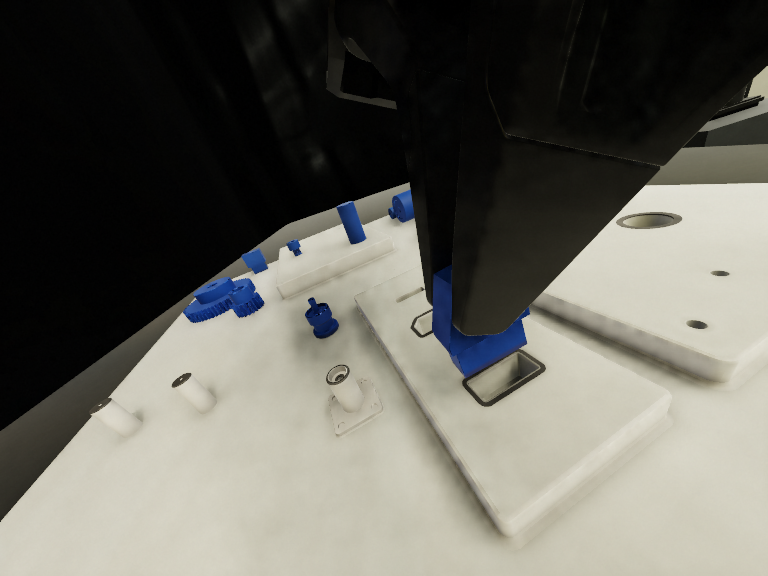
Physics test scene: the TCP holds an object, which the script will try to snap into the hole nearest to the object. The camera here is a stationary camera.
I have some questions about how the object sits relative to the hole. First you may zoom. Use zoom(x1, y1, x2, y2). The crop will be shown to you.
zoom(380, 310, 550, 480)
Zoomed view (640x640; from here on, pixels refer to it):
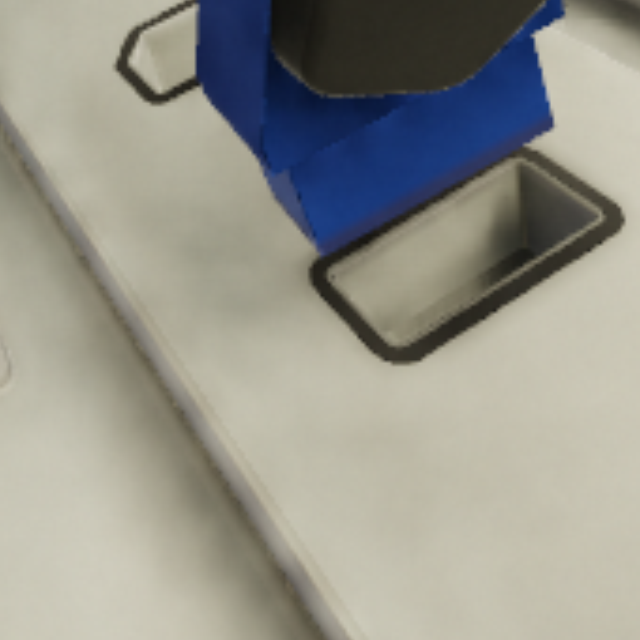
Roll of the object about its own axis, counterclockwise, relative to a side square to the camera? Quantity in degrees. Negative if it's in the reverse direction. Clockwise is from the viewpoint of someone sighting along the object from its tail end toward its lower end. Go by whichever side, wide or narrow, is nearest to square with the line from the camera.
23.3
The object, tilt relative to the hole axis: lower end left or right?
right
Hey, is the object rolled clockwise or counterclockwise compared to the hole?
clockwise
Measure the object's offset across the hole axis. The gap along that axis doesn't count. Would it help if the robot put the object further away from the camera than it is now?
Yes
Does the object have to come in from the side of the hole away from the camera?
No
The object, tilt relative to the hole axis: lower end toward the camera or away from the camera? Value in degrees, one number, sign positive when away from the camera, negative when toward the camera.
-1.3
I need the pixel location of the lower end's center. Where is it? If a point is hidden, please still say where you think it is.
[408, 163]
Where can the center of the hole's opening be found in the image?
[462, 245]
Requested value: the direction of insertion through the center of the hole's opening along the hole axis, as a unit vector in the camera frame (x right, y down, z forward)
[0.30, 0.84, 0.45]
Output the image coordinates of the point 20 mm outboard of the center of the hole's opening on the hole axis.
[439, 47]
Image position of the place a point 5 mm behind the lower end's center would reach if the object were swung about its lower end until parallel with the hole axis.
[401, 109]
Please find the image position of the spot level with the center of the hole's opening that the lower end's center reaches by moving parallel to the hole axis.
[427, 289]
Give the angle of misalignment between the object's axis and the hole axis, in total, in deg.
7.4
